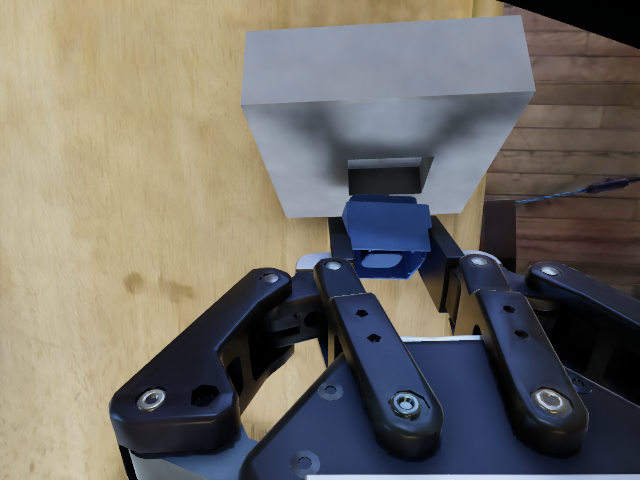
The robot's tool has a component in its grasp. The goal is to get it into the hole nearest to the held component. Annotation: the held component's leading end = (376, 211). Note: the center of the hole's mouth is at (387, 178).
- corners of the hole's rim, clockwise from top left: (347, 159), (434, 156), (421, 193), (348, 195)
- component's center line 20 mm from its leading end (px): (381, 256)
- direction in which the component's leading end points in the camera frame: [-0.02, -0.91, 0.42]
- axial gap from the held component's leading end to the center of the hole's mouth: 14.7 mm
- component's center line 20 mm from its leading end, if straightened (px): (379, 258)
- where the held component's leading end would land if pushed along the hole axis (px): (375, 179)

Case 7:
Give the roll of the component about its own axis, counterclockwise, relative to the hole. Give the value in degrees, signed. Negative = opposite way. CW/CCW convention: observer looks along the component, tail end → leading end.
-11

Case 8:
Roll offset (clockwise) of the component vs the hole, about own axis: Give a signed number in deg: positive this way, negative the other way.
11

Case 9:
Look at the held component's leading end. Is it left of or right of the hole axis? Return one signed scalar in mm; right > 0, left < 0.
-5.0

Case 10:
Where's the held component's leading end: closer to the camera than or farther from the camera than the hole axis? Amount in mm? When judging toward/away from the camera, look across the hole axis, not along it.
farther, 0.1 mm

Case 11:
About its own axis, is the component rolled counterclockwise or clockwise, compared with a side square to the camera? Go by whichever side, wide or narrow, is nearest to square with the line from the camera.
clockwise

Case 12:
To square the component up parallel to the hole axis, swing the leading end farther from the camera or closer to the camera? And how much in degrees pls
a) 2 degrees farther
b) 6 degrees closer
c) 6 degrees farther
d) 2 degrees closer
b

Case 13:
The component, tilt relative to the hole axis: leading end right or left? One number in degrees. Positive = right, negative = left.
-2

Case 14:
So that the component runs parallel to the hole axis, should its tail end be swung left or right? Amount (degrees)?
left, 2 degrees
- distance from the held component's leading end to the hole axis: 5.0 mm
